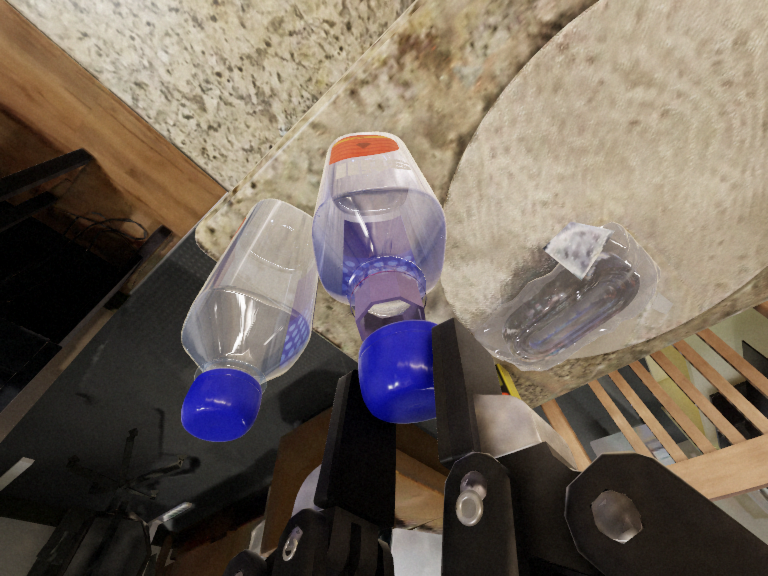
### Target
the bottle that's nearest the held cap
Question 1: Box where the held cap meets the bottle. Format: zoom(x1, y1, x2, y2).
zoom(330, 270, 520, 460)
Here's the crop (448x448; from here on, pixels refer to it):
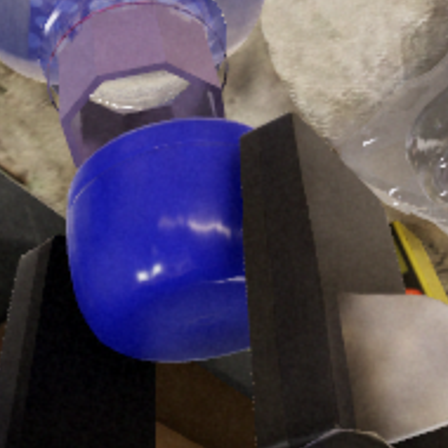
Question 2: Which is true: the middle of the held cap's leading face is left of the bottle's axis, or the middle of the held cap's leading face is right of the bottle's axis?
right
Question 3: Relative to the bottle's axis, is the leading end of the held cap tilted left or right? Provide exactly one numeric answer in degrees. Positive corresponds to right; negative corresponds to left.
-0.3
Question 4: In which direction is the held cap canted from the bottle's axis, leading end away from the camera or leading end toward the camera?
toward
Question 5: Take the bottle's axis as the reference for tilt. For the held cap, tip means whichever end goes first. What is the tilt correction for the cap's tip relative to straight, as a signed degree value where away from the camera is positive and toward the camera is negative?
+10.5°
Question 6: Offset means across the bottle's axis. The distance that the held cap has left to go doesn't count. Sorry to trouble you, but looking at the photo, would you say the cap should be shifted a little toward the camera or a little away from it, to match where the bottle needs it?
away
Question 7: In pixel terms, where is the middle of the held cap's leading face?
(178, 181)
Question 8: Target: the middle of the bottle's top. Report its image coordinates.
(146, 129)
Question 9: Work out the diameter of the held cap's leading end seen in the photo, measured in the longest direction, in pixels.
223 px
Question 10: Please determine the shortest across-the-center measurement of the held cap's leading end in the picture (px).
119 px
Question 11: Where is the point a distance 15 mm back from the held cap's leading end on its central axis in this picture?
(197, 281)
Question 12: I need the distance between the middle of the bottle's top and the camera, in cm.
11.7 cm
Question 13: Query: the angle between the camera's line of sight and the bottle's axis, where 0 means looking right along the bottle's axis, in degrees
43.5 deg
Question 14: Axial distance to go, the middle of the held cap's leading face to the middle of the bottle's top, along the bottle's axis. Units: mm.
12.4 mm
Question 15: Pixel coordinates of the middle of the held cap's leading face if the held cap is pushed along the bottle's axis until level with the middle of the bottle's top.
(166, 121)
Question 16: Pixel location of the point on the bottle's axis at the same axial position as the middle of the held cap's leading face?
(155, 189)
